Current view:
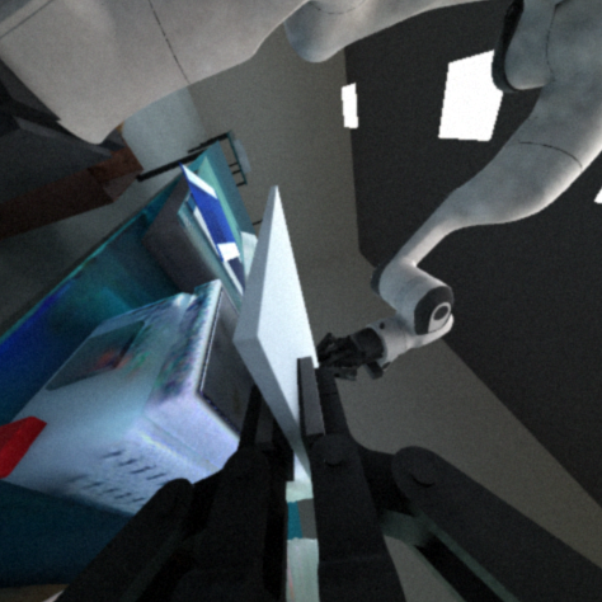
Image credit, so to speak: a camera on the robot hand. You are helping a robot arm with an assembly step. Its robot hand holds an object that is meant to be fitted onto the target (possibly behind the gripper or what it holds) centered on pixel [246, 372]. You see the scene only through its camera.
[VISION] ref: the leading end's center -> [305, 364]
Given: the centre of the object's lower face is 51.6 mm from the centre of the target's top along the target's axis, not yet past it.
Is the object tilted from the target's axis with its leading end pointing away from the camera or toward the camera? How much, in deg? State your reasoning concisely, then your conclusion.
If it were straight, the object would be seen about 87° from end-on
It's seen about 85° from end-on
Its back end leans 87 - 85 = 2° toward the camera, so its leading end points away from the camera
Final answer: Away, 2°

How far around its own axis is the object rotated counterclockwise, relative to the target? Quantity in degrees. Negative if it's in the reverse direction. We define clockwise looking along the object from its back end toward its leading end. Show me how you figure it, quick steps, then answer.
Across its leading end, its midline runs from [299, 303] to [318, 496]
Matched to the target, that would run from [299, 304] to [318, 495]
So it's rolled about 1° counterclockwise
Final answer: +1

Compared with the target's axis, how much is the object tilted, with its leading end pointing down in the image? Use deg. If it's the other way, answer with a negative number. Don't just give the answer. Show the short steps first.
Leading end at [305, 364]
10 mm back along its center line: [317, 362]
If it were straight, that would be at [316, 360]
The difference has a component of 1.8 px down in the image
At about 1.24 px/mm, that's 1.8 / 1.24 = 1.5 mm
Its back end leans asin(1.5 / 10) = 9° that way, so its leading end points up in the image
Final answer: -9

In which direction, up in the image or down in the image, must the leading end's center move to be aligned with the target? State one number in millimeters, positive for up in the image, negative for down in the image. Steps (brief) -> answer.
Leading end at [305, 364], target at [246, 372]
Gap along the axis ≈ 51.6 mm
Pushed straight on, it lands at [247, 383]
Its miss has a component of 10.6 px down in the image
Scale that way ≈ 1.19 px/mm
Offset = 10.6 / 1.19 = 8.9 mm
Final answer: +8.9

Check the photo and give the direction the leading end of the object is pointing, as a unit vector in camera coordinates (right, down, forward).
[-0.97, 0.19, 0.12]

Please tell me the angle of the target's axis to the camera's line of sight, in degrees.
72°

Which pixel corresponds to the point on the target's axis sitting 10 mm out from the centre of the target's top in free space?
[257, 368]
